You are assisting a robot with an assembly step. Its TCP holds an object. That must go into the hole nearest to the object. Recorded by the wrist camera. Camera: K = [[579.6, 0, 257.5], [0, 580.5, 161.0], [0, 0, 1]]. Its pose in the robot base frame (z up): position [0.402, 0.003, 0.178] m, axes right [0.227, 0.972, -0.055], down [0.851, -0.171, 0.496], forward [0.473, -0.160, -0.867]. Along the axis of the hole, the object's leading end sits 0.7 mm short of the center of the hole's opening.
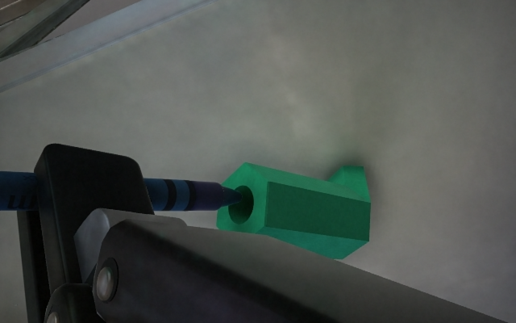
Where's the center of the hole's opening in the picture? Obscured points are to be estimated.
(240, 204)
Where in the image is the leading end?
(240, 196)
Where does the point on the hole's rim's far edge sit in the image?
(228, 202)
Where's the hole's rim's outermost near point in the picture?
(253, 207)
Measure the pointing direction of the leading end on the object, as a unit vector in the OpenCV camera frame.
[0.73, 0.06, 0.69]
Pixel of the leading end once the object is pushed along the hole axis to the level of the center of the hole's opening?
(242, 197)
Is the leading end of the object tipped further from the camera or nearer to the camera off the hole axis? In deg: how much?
Further, 2.6°
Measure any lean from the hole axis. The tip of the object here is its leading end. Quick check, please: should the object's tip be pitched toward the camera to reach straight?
Yes
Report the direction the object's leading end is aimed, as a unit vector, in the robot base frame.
[0.54, 0.59, -0.60]
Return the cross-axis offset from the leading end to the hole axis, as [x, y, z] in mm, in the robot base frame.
[1.6, -0.8, 1.1]
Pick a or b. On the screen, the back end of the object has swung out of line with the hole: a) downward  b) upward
a
